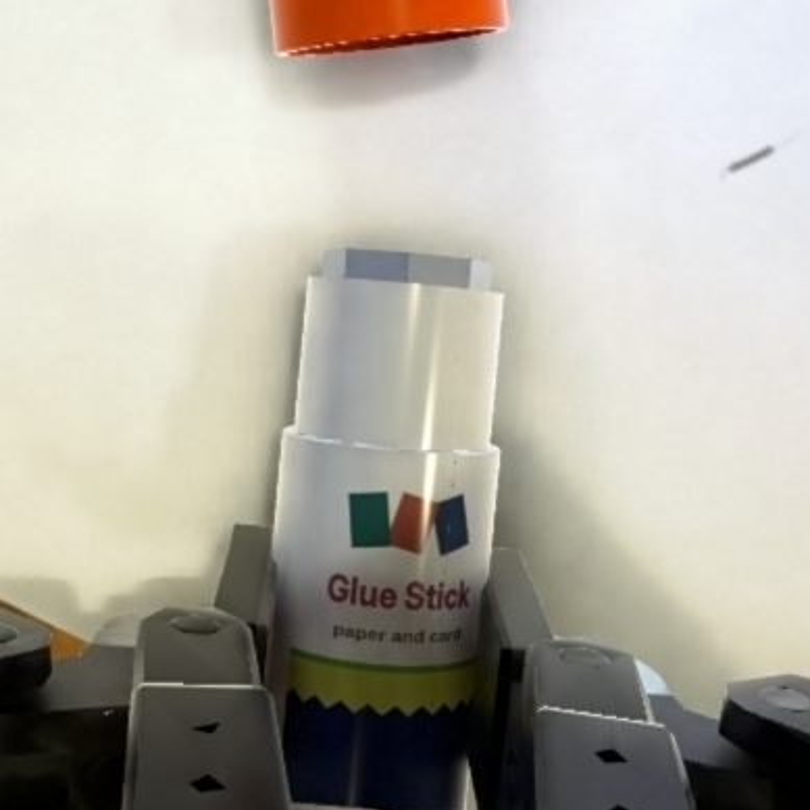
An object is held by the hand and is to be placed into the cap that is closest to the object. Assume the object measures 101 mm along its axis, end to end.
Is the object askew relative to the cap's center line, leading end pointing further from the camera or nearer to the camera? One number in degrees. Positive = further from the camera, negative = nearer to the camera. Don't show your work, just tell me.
10

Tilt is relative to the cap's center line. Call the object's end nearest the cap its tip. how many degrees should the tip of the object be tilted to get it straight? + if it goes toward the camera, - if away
+10°

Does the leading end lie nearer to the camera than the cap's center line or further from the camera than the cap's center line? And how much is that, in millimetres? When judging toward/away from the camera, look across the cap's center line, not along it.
Hard to tell from this view: probably between 11.0 mm nearer and 10.0 mm further. A closer look or another angle would help.
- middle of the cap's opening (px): (390, 42)
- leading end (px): (408, 256)
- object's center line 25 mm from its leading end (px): (389, 455)
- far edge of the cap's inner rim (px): (391, 47)
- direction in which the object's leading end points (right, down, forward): [0.09, -0.99, -0.05]
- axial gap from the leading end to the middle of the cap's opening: 25.9 mm
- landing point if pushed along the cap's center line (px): (387, 43)
